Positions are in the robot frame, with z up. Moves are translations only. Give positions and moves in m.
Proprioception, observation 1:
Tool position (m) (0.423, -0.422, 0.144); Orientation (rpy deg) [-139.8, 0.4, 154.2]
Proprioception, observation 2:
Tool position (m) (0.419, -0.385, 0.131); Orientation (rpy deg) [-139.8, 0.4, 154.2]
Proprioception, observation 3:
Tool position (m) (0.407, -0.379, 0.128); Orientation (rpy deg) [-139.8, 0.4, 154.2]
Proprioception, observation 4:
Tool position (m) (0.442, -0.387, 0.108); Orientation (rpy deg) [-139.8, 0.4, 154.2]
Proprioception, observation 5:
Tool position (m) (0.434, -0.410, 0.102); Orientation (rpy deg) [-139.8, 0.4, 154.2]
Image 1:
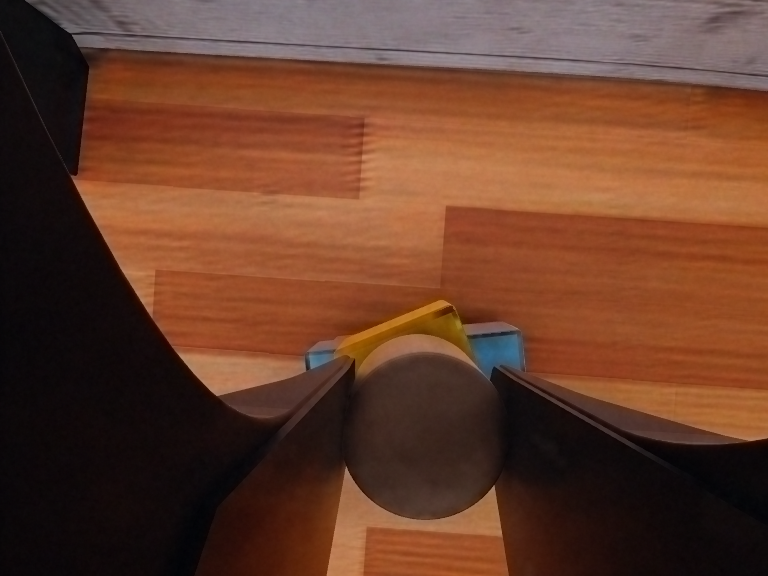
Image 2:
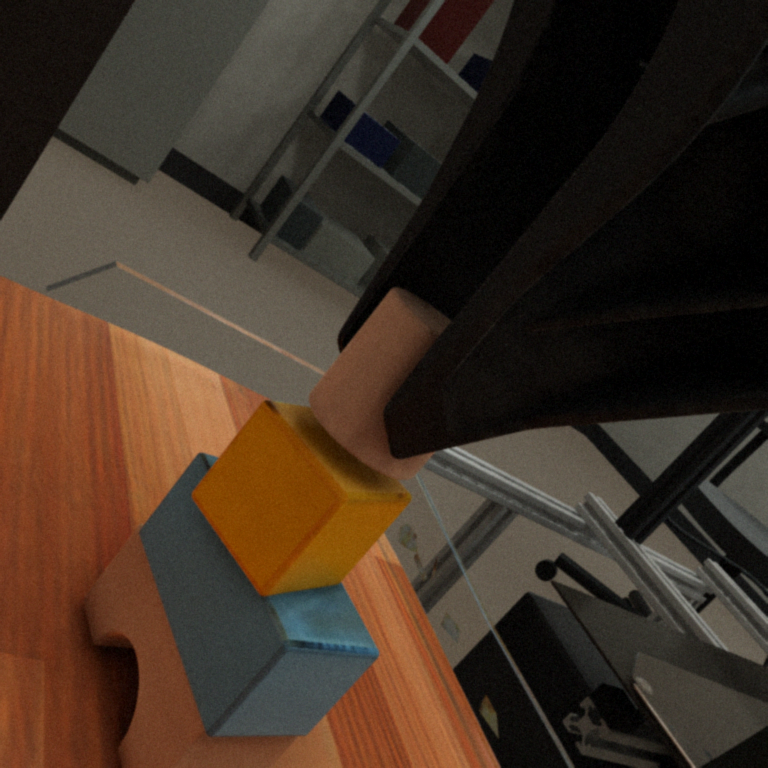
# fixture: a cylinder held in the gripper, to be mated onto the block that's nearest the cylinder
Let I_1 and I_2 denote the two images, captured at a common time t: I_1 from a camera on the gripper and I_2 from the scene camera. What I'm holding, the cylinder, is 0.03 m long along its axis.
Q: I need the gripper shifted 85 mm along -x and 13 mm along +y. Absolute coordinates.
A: (0.349, -0.397, 0.102)

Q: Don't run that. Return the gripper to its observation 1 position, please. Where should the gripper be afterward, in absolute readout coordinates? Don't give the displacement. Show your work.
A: Now at (0.434, -0.410, 0.102)
Move by (-0.011, -0.012, 0.042)
x: 0.434 - 0.011 = 0.423
y: -0.410 - 0.012 = -0.422
z: 0.102 + 0.042 = 0.144
Answer: (0.423, -0.422, 0.144)

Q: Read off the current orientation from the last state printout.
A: [-139.8, 0.4, 154.2]
